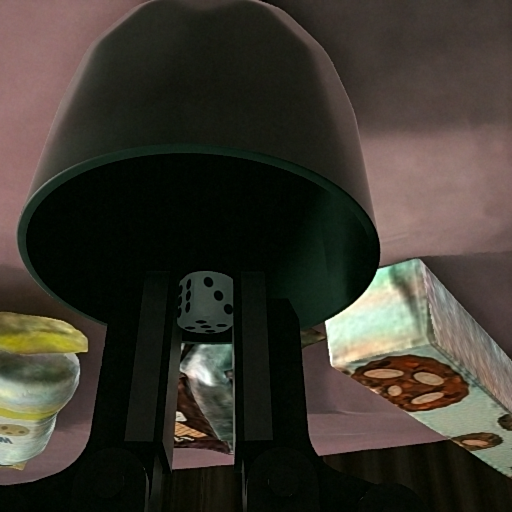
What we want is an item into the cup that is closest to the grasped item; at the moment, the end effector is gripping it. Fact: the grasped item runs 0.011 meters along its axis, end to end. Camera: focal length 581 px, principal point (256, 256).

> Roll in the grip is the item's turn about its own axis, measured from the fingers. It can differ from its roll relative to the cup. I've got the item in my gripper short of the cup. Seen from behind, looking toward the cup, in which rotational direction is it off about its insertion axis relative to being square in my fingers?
Clockwise
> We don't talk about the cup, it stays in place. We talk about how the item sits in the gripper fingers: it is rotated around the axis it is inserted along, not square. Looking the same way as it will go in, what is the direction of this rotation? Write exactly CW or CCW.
CW
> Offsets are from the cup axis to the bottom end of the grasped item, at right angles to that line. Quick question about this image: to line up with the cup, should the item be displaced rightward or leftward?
It should be displaced leftward.
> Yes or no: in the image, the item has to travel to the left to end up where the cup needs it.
Yes
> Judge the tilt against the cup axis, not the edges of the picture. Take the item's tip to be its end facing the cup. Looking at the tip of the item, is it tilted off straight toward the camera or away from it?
Toward
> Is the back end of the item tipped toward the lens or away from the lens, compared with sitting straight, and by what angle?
Away from the lens, 10.0°
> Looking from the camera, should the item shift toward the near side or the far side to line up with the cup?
Near side
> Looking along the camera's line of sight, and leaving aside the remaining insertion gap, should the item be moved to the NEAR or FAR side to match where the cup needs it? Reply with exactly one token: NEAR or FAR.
NEAR
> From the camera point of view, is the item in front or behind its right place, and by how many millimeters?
Behind, 0.9 mm
